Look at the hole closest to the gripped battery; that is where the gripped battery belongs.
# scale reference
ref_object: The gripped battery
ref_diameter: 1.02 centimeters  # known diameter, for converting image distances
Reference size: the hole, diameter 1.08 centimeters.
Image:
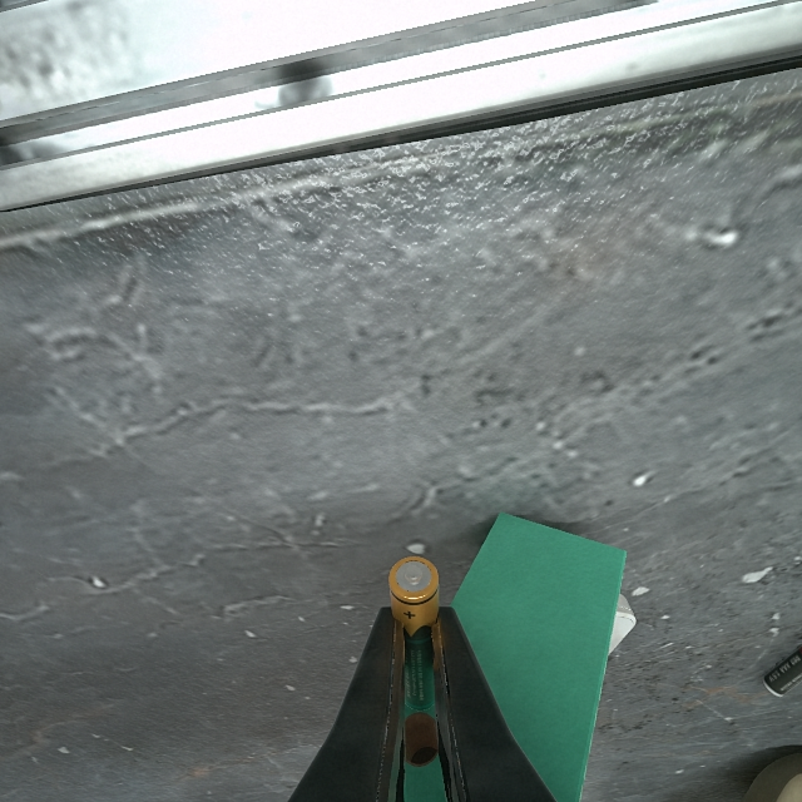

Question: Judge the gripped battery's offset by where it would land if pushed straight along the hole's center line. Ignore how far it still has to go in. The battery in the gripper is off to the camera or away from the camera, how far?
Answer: Away from the camera, 3.4 mm.
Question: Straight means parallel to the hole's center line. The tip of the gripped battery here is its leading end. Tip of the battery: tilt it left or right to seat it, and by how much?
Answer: Right by 5°
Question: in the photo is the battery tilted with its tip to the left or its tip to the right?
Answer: left
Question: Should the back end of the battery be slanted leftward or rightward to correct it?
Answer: It should be slanted leftward.
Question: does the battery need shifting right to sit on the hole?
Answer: no
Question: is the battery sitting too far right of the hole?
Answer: yes
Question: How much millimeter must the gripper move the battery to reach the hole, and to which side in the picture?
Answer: 3.3 mm to the left
